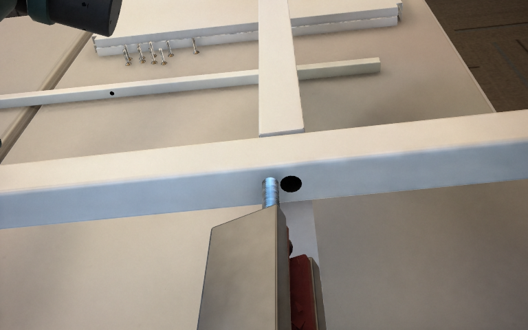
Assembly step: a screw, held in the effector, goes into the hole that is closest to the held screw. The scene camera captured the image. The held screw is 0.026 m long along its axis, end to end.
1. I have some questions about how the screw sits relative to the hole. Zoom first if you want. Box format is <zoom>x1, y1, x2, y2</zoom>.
<zoom>230, 150, 330, 250</zoom>
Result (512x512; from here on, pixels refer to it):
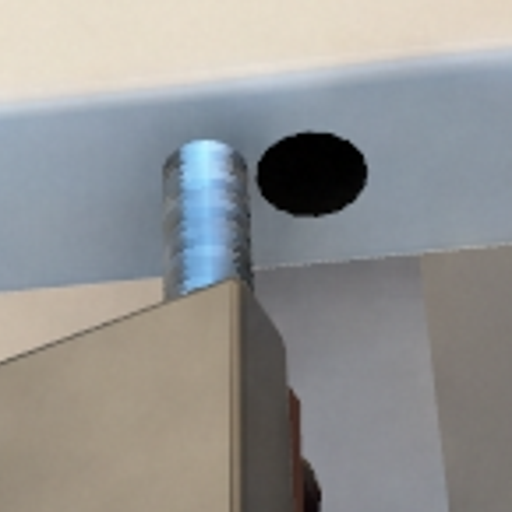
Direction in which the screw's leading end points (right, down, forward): [-0.01, -0.62, 0.79]
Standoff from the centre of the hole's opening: 0.17 cm

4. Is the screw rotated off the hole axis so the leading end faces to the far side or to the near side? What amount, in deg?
Near side, 1°

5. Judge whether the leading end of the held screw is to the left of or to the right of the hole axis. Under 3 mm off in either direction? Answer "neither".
Left
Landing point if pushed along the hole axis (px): (204, 148)
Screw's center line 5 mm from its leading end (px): (206, 225)

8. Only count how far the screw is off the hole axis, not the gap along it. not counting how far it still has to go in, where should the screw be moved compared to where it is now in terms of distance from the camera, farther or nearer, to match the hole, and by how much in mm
farther, 2.4 mm

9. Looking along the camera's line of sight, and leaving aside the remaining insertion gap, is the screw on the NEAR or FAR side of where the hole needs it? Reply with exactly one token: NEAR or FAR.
NEAR
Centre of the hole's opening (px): (312, 174)
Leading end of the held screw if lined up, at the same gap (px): (313, 193)
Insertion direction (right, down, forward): [-0.01, -0.61, 0.79]
